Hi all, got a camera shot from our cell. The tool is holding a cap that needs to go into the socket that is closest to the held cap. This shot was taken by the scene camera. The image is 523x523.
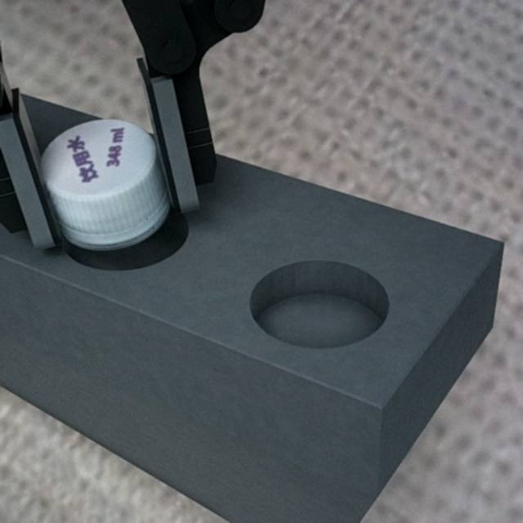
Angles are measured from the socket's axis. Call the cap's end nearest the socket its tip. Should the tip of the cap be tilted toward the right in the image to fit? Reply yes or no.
no
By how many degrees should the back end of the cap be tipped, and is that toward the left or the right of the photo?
6°, toward the right.
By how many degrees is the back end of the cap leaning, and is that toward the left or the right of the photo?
6°, toward the left.
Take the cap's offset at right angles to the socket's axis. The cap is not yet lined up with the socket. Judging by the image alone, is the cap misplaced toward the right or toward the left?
Toward the left
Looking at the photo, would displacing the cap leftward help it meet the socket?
No
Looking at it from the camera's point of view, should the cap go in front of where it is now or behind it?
front
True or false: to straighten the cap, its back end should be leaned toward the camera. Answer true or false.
false
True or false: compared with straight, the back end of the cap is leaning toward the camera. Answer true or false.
true
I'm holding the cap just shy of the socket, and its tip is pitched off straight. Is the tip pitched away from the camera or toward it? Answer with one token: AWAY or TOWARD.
AWAY
